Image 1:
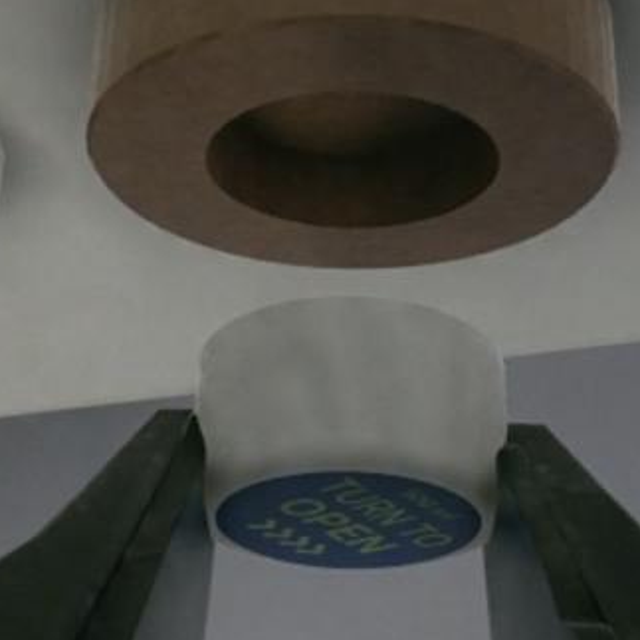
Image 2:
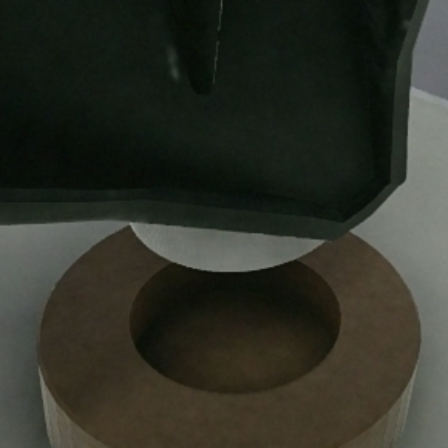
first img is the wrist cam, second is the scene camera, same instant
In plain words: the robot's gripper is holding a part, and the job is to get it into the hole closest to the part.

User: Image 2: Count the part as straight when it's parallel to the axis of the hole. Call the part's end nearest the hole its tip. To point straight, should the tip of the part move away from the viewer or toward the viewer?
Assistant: toward
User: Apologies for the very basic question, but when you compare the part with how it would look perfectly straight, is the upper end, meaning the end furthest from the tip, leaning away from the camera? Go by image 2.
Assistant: No
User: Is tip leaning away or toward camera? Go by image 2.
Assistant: away
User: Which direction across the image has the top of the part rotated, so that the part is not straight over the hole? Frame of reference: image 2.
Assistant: Left
